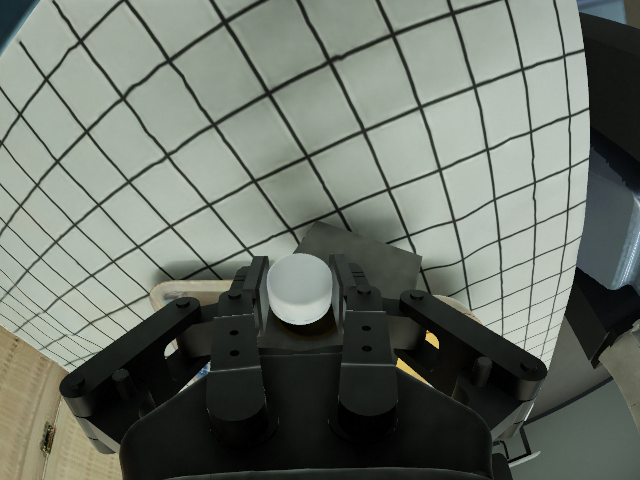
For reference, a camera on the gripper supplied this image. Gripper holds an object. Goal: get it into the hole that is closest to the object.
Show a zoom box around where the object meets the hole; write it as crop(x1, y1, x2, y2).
crop(230, 240, 400, 410)
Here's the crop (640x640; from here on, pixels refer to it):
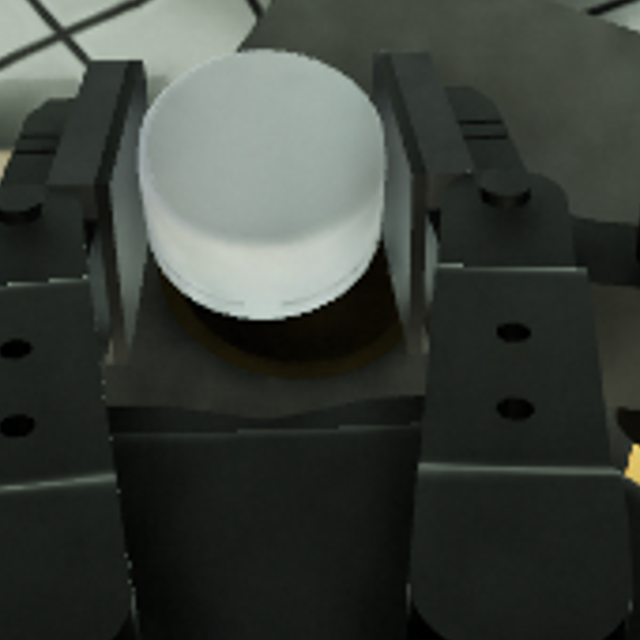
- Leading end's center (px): (264, 217)
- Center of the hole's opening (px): (293, 264)
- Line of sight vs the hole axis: 37°
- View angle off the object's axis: 33°
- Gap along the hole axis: 13.0 mm
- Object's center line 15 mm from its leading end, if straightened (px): (273, 139)
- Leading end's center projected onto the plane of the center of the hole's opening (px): (257, 275)
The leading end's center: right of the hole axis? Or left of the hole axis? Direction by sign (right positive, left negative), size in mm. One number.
-4.8
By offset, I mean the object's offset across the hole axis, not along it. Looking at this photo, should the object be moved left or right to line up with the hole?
It should be moved right.
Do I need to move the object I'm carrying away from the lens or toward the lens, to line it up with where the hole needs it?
I need to move it away from the lens.
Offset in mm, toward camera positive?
2.8 mm
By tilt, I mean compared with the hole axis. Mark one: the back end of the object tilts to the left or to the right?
left
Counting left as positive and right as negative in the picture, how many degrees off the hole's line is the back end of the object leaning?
5°
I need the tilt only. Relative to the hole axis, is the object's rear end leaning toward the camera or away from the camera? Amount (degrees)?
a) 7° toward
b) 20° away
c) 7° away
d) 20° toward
a
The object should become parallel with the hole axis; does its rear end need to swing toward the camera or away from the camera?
Away
